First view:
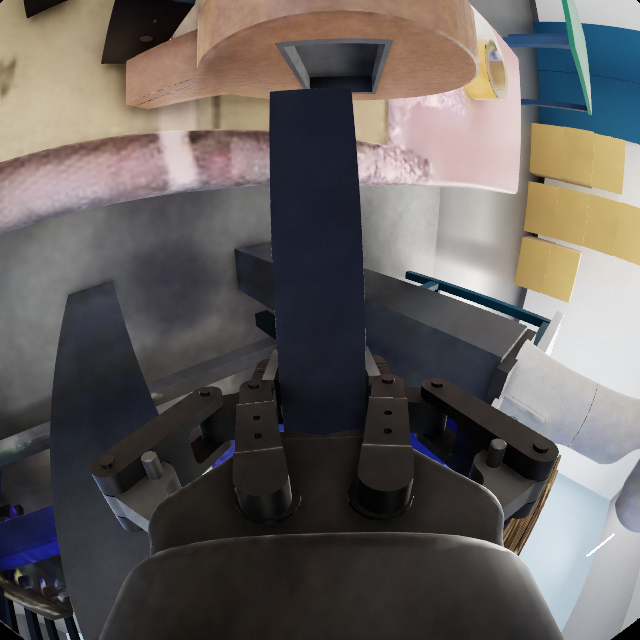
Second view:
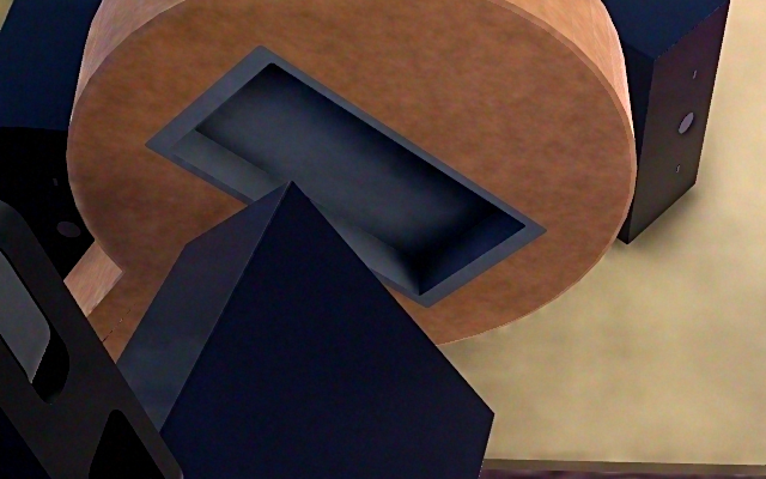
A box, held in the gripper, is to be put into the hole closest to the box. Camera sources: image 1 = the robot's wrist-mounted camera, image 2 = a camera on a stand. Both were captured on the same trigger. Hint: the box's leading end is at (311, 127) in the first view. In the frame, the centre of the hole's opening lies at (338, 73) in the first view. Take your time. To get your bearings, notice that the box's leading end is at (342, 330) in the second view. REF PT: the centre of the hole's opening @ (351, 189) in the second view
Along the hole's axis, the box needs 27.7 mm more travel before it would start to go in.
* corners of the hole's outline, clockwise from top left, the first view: (283, 47), (385, 44), (372, 92), (309, 92)
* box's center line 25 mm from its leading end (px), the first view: (313, 169)
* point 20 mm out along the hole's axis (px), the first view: (339, 109)
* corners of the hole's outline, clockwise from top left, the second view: (167, 150), (271, 61), (526, 225), (419, 296)
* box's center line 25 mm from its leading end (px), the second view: (314, 397)
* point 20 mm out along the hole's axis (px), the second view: (349, 254)
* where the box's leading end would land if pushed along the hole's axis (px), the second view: (345, 239)
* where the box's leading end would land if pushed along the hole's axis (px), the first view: (310, 80)
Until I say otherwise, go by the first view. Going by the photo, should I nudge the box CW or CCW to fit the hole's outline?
Nudge it 7° CCW.
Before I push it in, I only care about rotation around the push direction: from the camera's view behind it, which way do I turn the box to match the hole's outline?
Counterclockwise
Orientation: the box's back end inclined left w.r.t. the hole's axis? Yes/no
no
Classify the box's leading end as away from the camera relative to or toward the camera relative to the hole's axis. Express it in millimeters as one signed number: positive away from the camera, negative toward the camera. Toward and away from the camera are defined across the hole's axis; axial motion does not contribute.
12.3
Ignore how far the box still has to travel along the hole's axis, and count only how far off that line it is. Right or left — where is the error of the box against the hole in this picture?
Left
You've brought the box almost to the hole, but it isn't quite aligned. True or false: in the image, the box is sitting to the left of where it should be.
True
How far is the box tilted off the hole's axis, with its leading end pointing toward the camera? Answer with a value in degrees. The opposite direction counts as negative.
-20
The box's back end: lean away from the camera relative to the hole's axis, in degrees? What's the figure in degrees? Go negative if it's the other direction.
-20
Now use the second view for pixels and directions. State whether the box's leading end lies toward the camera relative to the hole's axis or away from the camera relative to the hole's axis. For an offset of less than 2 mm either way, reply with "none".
away
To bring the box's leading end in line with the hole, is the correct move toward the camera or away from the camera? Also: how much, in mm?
18.7 mm toward
